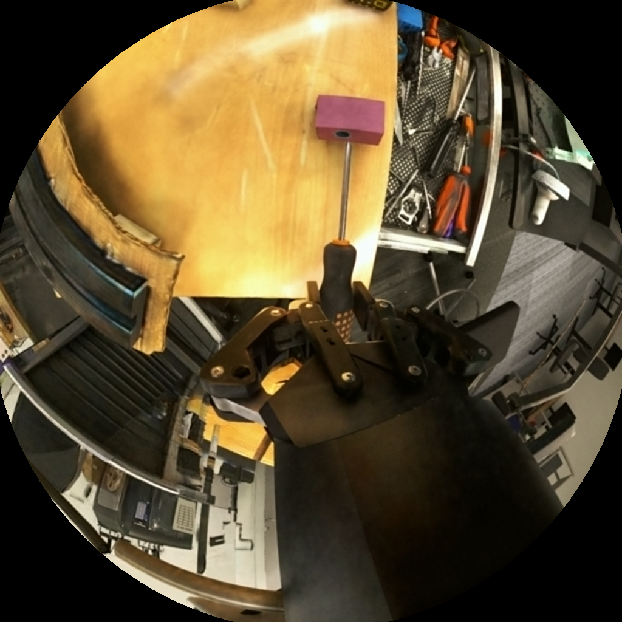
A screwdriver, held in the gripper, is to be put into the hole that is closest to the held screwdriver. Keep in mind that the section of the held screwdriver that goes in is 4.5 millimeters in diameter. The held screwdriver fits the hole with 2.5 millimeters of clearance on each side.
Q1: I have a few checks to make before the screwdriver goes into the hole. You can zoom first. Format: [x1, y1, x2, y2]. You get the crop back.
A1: [290, 110, 390, 210]
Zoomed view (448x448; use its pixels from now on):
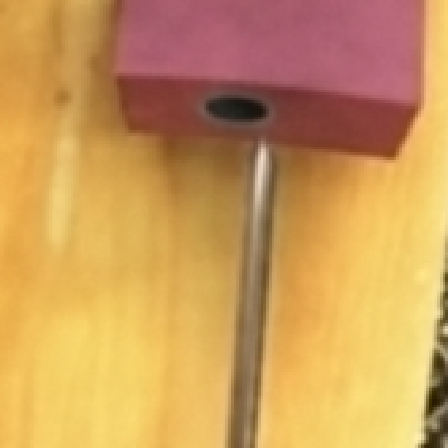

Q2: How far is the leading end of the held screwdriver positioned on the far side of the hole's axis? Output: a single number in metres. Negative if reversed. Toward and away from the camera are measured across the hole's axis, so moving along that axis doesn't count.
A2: -0.003

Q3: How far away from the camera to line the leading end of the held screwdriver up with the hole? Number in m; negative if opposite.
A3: 0.003

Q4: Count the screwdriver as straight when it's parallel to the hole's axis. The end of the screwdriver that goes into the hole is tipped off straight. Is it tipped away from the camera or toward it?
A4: toward

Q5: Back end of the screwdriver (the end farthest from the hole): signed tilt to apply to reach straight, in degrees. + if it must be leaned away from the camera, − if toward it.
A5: -7°
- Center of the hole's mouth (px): (236,109)
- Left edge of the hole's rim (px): (204,107)
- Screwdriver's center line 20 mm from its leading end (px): (254,261)
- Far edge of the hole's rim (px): (236,122)
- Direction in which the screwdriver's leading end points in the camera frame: [0.06, -0.88, -0.46]
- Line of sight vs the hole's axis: 64°
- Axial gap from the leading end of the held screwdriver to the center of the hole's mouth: 0.006 m
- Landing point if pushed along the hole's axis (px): (264,103)
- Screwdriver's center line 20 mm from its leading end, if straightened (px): (253,257)
